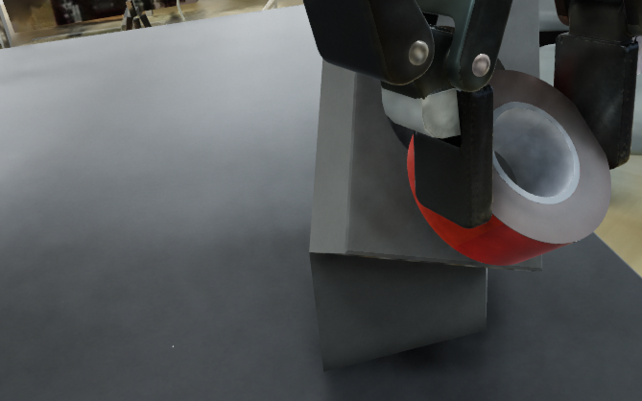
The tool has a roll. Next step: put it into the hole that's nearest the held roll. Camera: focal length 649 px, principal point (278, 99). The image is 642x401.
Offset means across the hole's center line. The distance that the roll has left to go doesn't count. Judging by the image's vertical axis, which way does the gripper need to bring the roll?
Up
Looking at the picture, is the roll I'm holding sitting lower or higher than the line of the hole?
lower
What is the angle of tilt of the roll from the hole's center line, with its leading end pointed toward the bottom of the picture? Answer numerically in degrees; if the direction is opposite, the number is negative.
14
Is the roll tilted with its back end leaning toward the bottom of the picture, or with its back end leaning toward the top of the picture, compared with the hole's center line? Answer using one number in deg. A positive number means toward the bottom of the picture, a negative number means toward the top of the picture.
-14
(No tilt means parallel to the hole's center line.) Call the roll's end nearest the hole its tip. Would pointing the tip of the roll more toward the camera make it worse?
Yes
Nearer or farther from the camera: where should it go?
farther
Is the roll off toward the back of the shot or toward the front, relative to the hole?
Toward the front
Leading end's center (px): (481, 181)
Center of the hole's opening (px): (450, 97)
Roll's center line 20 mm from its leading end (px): (523, 157)
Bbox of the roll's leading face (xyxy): [407, 106, 553, 265]
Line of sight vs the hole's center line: 34 degrees
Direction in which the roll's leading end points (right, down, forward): [-0.32, 0.45, 0.84]
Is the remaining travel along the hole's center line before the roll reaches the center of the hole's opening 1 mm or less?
No
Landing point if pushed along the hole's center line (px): (439, 187)
